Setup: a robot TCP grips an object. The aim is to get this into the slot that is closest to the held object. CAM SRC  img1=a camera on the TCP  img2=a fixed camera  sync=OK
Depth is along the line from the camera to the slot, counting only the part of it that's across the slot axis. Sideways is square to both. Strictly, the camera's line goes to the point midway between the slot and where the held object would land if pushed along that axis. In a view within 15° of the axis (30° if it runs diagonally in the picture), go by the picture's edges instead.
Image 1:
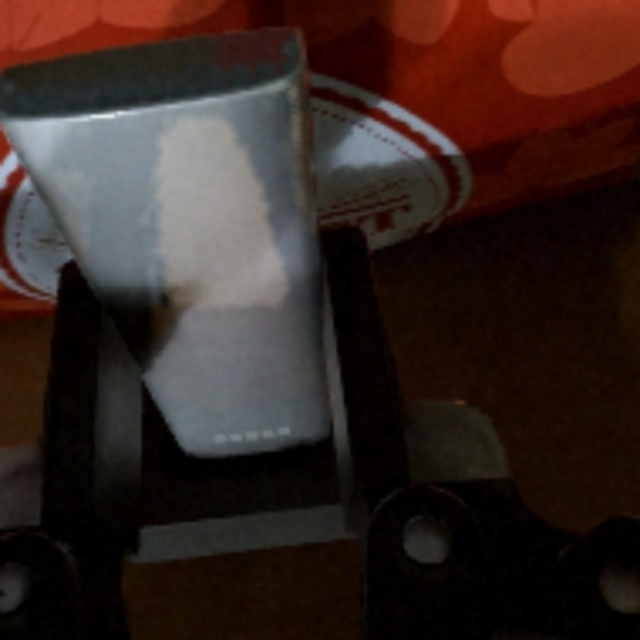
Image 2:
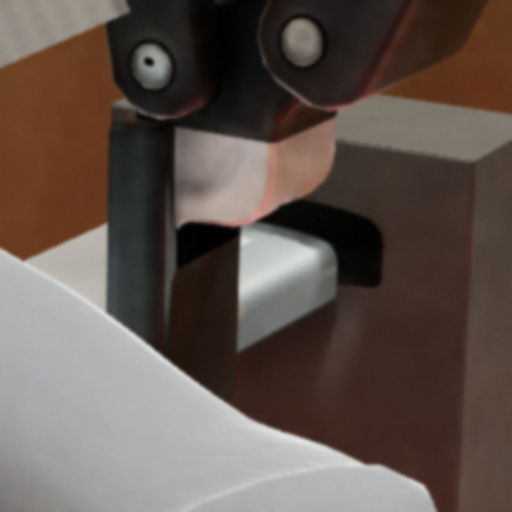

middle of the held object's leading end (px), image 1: x=255, y=430
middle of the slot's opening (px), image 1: x=235, y=449
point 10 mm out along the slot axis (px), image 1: x=227, y=430
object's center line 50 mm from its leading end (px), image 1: x=216, y=300
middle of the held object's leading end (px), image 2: x=232, y=252
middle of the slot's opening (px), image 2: x=270, y=235
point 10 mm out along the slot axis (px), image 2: x=236, y=254
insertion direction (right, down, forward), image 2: [0.39, -0.29, 0.87]
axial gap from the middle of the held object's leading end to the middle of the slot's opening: 1.7 mm
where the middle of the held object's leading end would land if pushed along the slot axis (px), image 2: x=238, y=249
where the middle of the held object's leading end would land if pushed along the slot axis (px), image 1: x=257, y=433

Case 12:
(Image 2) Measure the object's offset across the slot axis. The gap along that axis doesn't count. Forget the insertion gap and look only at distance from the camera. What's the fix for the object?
Move it toward the camera.

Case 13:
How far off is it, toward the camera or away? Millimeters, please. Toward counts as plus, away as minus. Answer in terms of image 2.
-5.4 mm

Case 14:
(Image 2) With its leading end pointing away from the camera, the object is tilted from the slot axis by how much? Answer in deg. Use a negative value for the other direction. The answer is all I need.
0

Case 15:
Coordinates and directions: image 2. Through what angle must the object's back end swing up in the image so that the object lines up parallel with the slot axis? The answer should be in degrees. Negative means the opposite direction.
-1

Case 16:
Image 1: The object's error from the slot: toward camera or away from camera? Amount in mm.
Away from camera, 1.4 mm.

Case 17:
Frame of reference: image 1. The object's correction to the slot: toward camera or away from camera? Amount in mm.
Toward camera, 1.4 mm.

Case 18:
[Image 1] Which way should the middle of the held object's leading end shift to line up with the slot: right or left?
left

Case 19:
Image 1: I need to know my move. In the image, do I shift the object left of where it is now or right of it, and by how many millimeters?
Left of it, 5.2 mm
